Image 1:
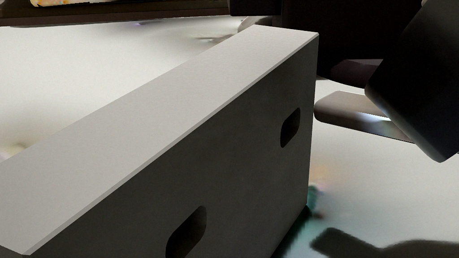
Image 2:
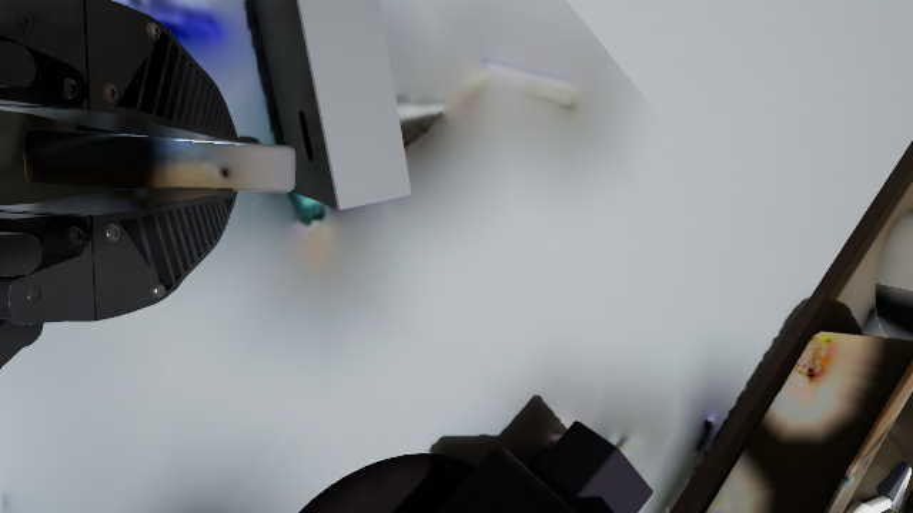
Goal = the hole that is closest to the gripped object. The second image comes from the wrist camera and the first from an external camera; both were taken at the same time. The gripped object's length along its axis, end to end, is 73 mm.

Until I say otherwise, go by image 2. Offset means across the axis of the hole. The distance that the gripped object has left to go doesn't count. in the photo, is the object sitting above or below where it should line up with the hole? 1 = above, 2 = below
2
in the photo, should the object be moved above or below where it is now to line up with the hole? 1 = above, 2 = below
1
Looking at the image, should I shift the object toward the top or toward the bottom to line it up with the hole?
Shift it toward the top of the image.
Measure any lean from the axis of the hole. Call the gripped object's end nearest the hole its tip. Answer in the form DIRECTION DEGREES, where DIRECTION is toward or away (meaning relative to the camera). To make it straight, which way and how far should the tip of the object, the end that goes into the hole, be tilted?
toward 6
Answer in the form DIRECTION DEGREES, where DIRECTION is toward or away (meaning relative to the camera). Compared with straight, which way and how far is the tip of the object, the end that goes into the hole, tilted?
away 6
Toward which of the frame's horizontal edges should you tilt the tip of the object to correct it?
Toward the top edge
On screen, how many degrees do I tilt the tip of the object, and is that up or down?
13°, up
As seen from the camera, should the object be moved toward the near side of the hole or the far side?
far
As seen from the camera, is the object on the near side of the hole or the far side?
near
